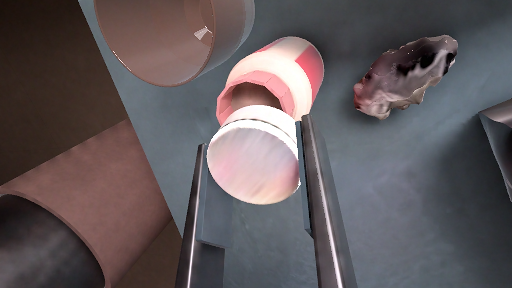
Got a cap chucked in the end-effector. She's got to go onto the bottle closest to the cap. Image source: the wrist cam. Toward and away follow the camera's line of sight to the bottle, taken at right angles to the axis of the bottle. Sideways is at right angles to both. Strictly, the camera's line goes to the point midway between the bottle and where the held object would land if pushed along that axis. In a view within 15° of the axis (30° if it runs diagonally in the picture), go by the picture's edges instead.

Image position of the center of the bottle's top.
x=250, y=116
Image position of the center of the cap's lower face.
x=262, y=144
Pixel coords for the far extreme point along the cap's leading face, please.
x=241, y=171
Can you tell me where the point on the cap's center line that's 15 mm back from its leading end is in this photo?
x=255, y=163
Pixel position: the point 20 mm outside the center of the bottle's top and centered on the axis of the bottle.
x=234, y=134
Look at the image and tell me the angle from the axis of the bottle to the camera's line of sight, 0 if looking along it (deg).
30°
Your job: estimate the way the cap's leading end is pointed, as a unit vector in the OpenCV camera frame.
[0.23, -0.52, 0.82]
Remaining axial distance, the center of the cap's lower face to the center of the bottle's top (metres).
0.0030 m
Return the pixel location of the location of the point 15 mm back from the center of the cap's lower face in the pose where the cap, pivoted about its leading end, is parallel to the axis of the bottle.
x=252, y=161
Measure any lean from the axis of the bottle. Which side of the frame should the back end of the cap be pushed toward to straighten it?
Left
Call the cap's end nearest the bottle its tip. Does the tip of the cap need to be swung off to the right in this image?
Yes.
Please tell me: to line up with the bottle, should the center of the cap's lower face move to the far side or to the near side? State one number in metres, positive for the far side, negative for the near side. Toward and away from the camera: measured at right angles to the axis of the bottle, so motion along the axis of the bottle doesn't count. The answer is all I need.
-0.0066
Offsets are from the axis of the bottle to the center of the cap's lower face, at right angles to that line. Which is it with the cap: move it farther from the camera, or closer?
Move it closer to the camera, 6.6 mm.
